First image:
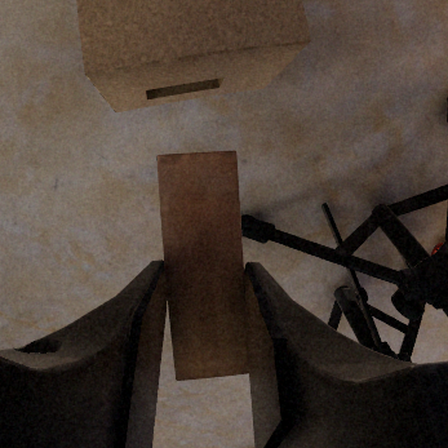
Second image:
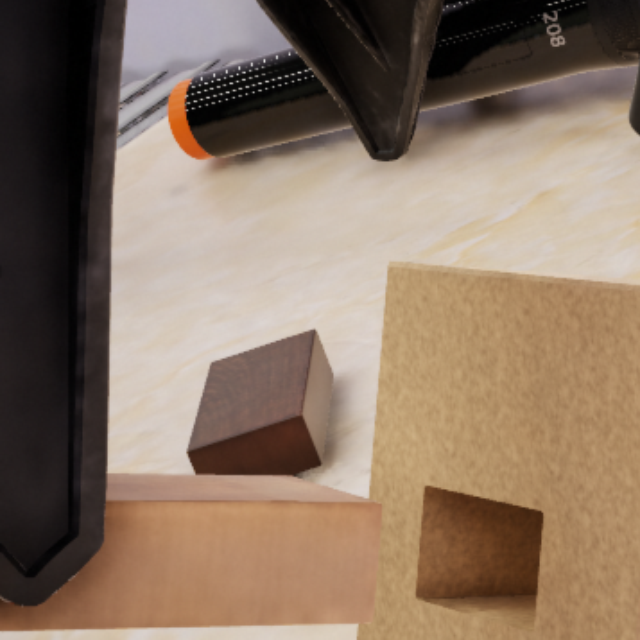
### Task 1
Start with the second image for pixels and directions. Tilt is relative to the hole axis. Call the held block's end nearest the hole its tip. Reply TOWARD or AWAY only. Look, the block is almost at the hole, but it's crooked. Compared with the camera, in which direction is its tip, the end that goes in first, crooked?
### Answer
TOWARD

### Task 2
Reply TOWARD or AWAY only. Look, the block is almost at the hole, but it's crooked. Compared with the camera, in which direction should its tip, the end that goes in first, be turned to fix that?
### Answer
AWAY

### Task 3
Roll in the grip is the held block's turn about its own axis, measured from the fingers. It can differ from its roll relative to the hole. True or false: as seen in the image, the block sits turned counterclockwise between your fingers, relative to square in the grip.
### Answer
False

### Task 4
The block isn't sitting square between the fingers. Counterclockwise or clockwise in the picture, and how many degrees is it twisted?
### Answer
Clockwise, 6°

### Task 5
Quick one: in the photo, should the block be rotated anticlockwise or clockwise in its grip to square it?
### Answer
It should be rotated anticlockwise in its grip.

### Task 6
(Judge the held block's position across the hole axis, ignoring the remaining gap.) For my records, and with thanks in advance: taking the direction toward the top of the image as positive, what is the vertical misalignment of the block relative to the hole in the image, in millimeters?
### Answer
+1.5 mm

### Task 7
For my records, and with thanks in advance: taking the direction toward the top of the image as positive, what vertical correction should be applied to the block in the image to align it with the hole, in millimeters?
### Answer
-1.5 mm
